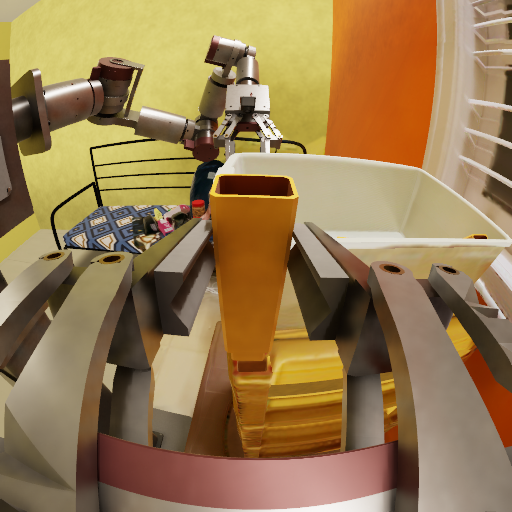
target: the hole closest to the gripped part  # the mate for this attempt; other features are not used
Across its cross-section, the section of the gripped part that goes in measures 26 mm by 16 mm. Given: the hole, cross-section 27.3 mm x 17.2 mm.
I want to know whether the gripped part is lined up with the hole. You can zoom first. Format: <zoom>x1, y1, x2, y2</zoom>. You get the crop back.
<zoom>140, 240, 340, 440</zoom>
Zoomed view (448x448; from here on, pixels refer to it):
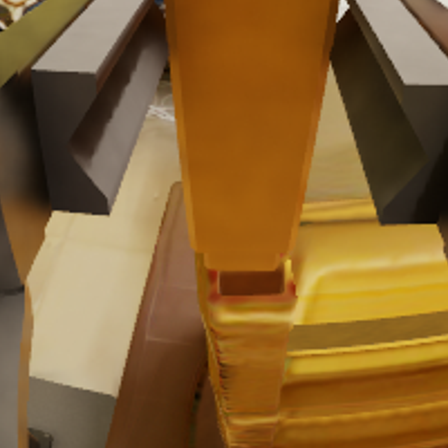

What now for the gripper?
Swing the gripped part's rear end 7° away from the viewer, pivoting on its bottom. Move the gripped part 3.8 mm to the right and 6.6 mm away from the viewer. Then push it straight in.

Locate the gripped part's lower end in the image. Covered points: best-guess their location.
(241, 250)

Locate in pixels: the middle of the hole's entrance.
(251, 277)

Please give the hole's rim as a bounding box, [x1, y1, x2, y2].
[217, 259, 286, 296]

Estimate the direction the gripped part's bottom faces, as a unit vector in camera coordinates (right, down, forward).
[-0.04, 0.75, 0.66]

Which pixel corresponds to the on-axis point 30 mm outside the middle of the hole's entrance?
(252, 236)

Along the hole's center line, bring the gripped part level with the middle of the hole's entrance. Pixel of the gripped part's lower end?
(241, 291)

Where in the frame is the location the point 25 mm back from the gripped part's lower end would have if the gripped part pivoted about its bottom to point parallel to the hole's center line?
(241, 208)
